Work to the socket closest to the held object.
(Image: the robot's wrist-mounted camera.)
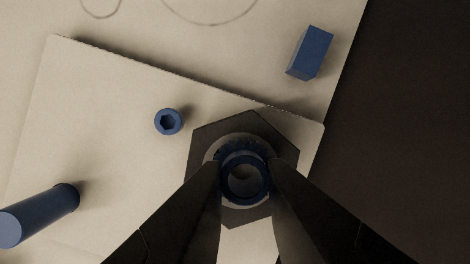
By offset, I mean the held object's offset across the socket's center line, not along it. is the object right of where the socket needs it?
yes

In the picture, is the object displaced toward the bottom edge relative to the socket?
No

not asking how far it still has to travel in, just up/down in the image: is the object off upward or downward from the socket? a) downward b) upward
b

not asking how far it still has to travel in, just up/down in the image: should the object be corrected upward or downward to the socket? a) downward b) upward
a
